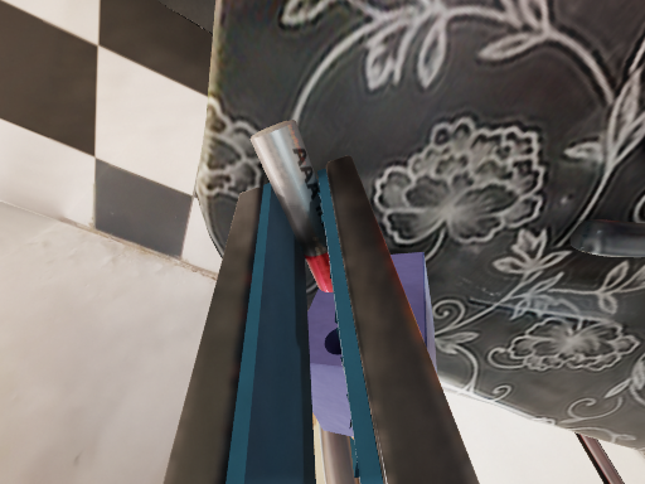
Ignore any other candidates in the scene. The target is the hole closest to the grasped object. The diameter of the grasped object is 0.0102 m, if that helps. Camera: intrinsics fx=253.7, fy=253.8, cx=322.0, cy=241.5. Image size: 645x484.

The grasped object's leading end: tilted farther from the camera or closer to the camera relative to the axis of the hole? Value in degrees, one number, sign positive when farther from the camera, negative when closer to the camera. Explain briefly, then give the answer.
If it were straight, the grasped object would be seen about 54° from end-on
It's seen about 52° from end-on
Its rear end leans 54 - 52 = 2° closer to the camera, so its leading end points farther from the camera
Answer: 2
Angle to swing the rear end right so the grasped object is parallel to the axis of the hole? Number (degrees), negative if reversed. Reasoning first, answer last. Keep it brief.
Leading end at [336, 283]
30 mm back along its center line: [297, 189]
If it were straight, that would be at [302, 186]
The difference has a component of 6.0 px left
At about 4.21 px/mm, that's 6.0 / 4.21 = 1.4 mm
Its rear end leans asin(1.4 / 30) = 3° that way, so its leading end points right
Answer: 3
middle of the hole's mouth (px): [340, 340]
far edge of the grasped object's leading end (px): [332, 273]
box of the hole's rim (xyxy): [324, 327, 356, 354]
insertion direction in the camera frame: [0.29, 0.85, 0.44]
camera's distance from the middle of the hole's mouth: 9.0 cm
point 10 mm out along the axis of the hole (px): [331, 318]
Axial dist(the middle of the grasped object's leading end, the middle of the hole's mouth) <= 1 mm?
no
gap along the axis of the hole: 21.9 mm
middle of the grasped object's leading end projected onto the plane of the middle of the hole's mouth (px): [354, 334]
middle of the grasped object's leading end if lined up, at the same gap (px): [320, 289]
